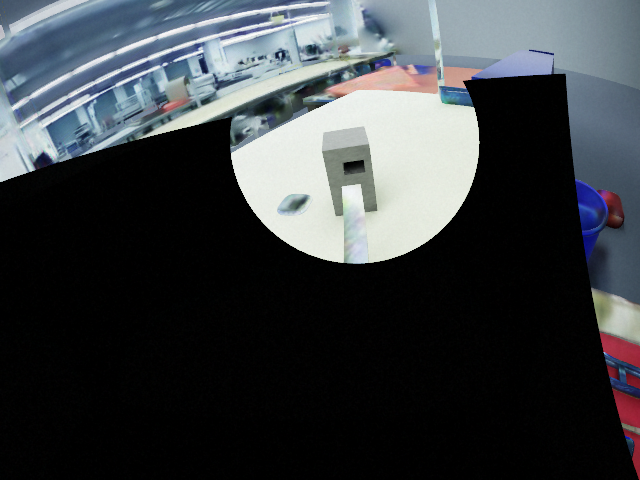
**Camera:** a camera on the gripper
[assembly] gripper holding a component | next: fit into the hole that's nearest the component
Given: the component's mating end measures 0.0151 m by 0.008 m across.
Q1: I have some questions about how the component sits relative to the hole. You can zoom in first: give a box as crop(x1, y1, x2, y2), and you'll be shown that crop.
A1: crop(290, 120, 420, 250)
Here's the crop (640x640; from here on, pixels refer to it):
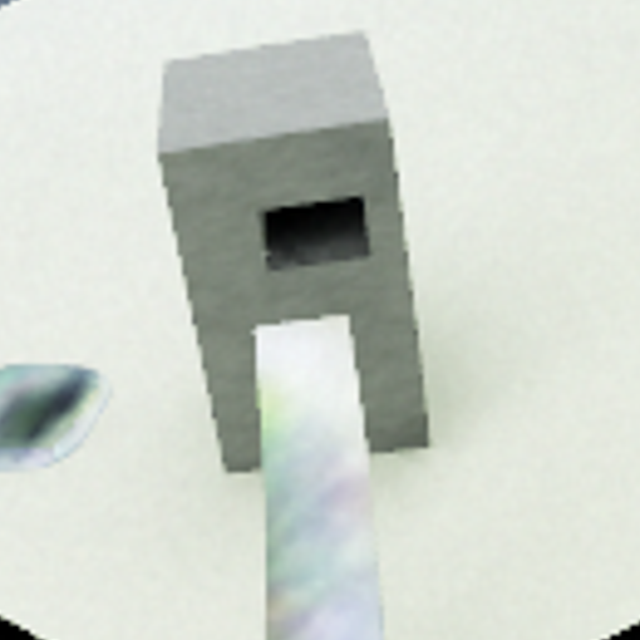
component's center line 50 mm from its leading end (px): [324, 550]
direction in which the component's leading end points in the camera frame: [0.02, -0.70, 0.71]
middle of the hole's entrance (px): [315, 234]
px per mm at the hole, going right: 5.2
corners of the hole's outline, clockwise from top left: [257, 210], [362, 195], [371, 257], [268, 272]
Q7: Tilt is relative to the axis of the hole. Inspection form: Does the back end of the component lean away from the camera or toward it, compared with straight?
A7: The back end leans 6° away from the camera.
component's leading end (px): [303, 341]
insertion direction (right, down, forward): [0.04, -0.63, 0.78]
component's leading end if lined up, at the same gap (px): [332, 368]
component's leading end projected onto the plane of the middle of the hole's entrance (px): [290, 210]
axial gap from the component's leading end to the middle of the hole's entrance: 51.4 mm
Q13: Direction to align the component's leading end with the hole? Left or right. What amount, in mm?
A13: right, 4.1 mm
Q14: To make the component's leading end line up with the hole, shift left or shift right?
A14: right
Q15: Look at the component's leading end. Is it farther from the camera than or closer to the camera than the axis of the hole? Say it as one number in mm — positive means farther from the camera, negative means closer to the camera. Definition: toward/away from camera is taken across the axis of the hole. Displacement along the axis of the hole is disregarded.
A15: -5.7
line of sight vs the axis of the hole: 26 degrees
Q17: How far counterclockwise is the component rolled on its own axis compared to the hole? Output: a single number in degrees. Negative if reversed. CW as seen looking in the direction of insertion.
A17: -1
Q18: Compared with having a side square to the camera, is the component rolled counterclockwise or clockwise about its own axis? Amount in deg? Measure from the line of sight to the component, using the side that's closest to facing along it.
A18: counterclockwise, 2 degrees
